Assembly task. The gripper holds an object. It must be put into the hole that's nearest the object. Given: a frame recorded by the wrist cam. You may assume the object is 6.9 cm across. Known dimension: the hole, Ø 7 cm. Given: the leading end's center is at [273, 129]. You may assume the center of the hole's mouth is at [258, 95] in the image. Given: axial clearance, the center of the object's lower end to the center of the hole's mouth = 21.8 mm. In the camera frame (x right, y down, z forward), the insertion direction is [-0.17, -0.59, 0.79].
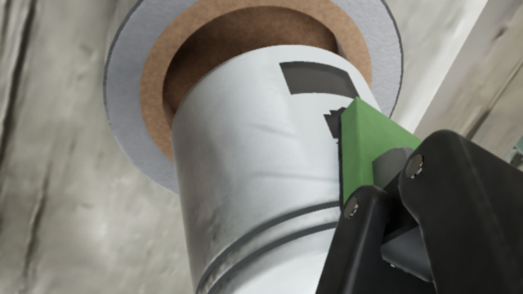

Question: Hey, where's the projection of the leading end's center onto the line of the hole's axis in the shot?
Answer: [269, 129]
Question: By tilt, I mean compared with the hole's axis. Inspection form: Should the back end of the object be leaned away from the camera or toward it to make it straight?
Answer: The back end should be leaned 9° toward the camera.
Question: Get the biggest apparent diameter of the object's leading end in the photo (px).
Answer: 205 px
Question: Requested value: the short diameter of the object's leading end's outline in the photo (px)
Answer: 144 px
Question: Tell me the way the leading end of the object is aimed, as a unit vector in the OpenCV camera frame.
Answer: [-0.20, -0.70, 0.69]
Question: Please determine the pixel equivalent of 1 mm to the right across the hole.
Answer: 2.7
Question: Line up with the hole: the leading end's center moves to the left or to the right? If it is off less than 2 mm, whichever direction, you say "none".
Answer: none
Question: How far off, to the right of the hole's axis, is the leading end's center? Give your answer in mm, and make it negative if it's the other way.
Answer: +1.2
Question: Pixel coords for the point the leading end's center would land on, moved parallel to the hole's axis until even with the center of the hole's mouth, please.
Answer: [262, 96]
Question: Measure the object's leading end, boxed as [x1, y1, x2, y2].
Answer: [171, 44, 371, 196]
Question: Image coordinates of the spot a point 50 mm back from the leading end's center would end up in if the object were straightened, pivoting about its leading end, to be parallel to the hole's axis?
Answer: [307, 233]
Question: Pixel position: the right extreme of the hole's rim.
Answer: [349, 66]
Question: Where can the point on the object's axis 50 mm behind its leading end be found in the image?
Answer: [312, 249]
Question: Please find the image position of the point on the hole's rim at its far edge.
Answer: [281, 165]
